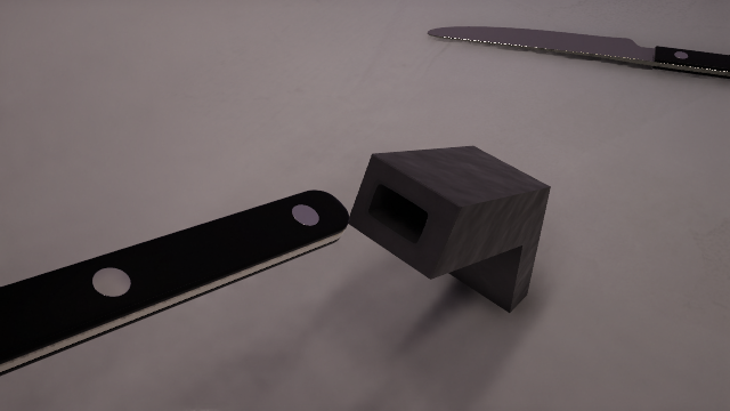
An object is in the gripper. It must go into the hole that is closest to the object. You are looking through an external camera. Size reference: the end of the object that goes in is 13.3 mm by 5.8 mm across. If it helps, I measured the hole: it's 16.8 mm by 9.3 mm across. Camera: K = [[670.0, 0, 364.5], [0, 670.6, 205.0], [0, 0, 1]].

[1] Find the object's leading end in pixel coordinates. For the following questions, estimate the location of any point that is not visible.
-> (339, 210)
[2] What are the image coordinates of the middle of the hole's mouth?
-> (397, 213)
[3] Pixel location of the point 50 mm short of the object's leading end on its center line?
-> (152, 276)
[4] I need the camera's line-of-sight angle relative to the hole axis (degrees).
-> 35°
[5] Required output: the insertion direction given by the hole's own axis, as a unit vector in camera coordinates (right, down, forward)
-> [0.60, -0.11, 0.79]
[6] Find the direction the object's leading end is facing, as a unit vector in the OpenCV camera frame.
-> [0.67, -0.24, 0.71]
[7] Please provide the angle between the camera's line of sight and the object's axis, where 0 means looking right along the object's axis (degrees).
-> 47°
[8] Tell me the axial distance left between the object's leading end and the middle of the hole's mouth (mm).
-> 16.1 mm
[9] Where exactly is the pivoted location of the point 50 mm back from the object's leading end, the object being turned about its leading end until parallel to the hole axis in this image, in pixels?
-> (163, 241)
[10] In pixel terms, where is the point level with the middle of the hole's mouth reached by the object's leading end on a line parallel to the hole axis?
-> (379, 203)
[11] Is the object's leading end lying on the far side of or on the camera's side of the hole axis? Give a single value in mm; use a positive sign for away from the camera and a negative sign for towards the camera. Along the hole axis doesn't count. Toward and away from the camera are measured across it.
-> 5.0
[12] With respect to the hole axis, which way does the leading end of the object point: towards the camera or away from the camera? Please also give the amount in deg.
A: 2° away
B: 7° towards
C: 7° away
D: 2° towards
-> B
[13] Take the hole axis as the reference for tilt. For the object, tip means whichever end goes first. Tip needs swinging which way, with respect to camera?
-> Away from the camera.
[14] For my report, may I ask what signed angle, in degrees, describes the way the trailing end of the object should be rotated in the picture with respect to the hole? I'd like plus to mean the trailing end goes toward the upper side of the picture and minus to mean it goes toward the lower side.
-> +7°
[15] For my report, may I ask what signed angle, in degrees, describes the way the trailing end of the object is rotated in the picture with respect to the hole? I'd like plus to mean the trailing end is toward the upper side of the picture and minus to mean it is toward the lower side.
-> -7°
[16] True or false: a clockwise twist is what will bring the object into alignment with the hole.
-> False
